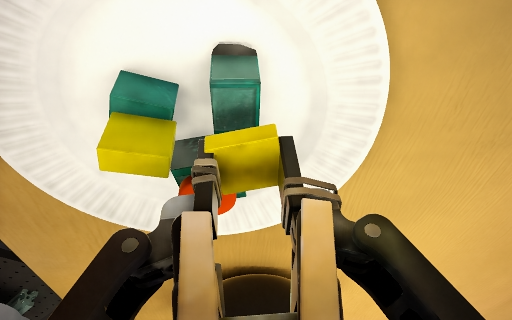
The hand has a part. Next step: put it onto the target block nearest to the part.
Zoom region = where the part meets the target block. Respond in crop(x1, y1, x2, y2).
crop(160, 40, 330, 210)
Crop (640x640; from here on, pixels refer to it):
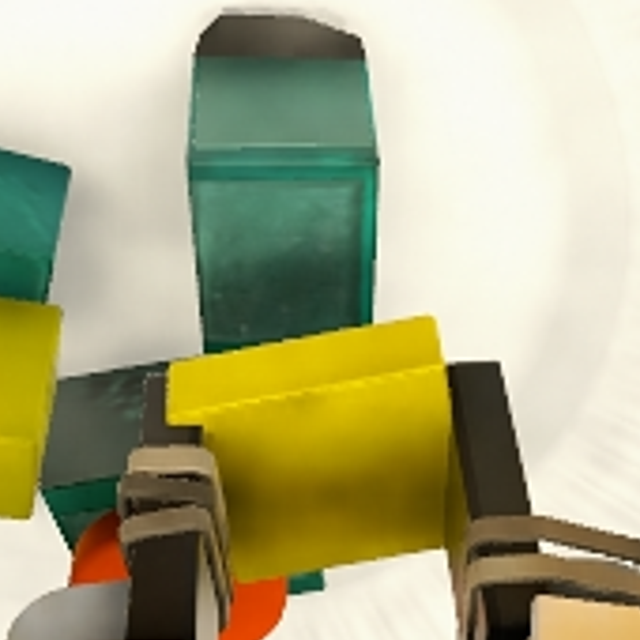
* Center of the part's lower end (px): (327,429)
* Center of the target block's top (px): (286,275)
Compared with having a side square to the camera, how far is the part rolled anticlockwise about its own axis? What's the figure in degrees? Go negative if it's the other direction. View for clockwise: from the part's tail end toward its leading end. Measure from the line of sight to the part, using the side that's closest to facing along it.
8
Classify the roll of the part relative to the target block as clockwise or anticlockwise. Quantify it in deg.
Anticlockwise, 12°
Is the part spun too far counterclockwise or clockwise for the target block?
Counterclockwise
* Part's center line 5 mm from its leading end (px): (329,458)
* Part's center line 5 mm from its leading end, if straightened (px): (329,458)
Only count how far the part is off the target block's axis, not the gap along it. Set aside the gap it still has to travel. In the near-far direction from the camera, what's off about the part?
It's too far from the camera.
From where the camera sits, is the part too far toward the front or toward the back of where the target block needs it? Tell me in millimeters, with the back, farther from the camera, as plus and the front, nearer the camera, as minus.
+5 mm
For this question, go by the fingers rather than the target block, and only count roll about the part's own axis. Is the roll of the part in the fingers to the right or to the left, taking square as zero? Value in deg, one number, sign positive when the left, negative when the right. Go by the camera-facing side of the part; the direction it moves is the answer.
10
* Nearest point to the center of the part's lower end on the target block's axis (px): (290,401)
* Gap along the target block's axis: 24 mm
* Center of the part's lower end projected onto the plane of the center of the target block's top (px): (319,303)
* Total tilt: 1°
